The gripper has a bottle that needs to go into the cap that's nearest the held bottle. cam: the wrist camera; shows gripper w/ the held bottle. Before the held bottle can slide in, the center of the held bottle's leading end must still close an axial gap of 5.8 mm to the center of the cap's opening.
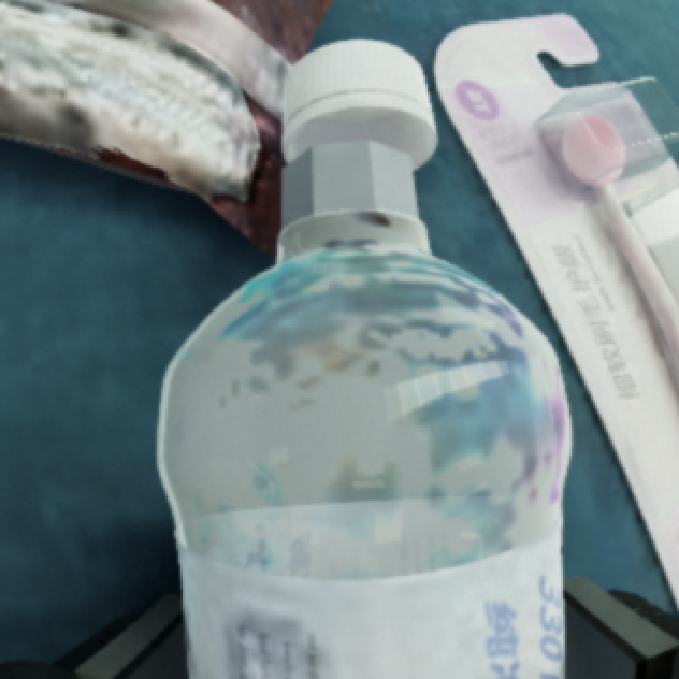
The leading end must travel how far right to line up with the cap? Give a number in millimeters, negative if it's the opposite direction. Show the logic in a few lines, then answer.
Leading end at (348, 174), cap at (360, 151)
Gap along the axis ≈ 5.8 mm
Pushed straight in, it lands at (346, 148)
Its miss has a component of 13.6 px left
Scale that way ≈ 5.17 px/mm
Offset = 13.6 / 5.17 = 2.6 mm
Final answer: 2.6
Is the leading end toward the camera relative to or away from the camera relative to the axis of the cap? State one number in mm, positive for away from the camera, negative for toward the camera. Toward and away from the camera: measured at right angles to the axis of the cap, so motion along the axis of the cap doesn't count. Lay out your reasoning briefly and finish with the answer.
Leading end at (348, 174), cap at (360, 151)
Gap along the axis ≈ 5.8 mm
Pushed straight in, it lands at (346, 148)
Its miss has a component of 4.4 px toward the camera
Scale that way ≈ 2.64 px/mm
Offset = 4.4 / 2.64 = 1.7 mm
Final answer: -1.7
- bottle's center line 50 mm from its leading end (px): (365, 456)
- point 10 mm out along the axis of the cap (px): (364, 197)
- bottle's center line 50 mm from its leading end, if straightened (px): (369, 455)
